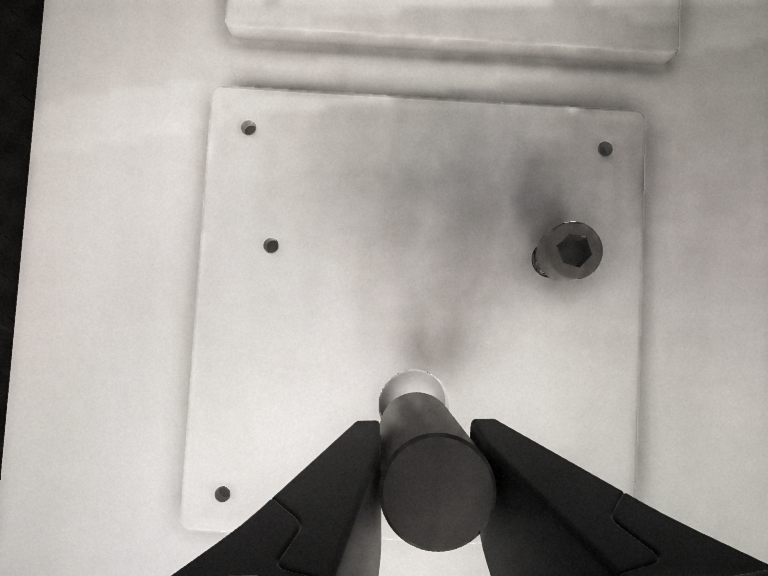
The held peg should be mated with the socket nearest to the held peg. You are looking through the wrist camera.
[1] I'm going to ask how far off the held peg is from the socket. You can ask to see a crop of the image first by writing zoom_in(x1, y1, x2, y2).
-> zoom_in(320, 340, 490, 510)
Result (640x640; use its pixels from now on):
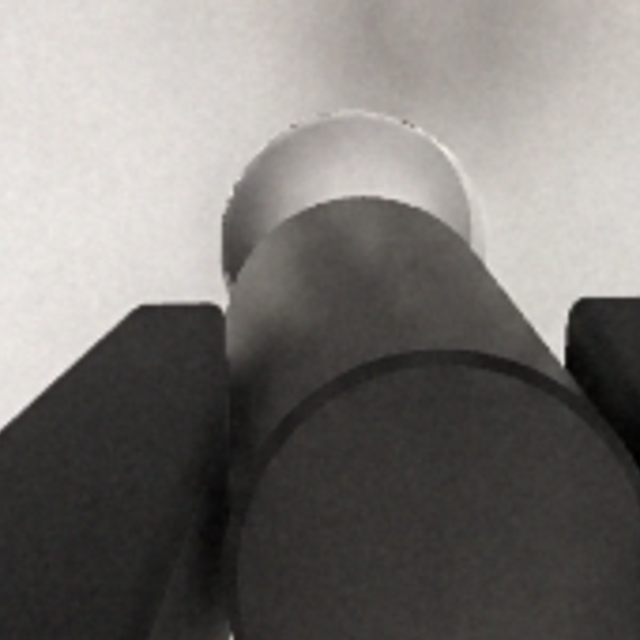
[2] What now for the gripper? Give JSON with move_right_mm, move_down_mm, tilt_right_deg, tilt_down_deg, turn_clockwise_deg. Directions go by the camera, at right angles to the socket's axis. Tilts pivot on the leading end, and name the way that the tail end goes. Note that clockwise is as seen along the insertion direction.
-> {"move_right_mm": 0.7, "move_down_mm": -3.0, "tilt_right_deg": 1, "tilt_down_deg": 0, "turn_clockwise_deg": 0}
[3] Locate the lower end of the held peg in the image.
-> (363,335)
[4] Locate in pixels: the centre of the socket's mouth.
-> (353,245)
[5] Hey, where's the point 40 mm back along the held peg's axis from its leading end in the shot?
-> (423,511)
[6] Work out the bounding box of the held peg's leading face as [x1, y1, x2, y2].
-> [223, 195, 502, 477]
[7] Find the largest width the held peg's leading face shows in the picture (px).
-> 282 px
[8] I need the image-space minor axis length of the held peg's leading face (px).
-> 276 px
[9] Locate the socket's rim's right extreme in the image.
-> (486,244)
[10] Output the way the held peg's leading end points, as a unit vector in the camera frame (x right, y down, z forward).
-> [-0.01, 0.06, 1.00]
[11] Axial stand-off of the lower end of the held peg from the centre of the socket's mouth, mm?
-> Hard to tell from nearly end-on: roughly 7 to 23 mm. A look from the side would settle it.
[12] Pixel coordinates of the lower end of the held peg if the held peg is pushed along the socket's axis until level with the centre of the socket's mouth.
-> (343,291)
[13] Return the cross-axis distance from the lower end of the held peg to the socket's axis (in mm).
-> 3.1 mm
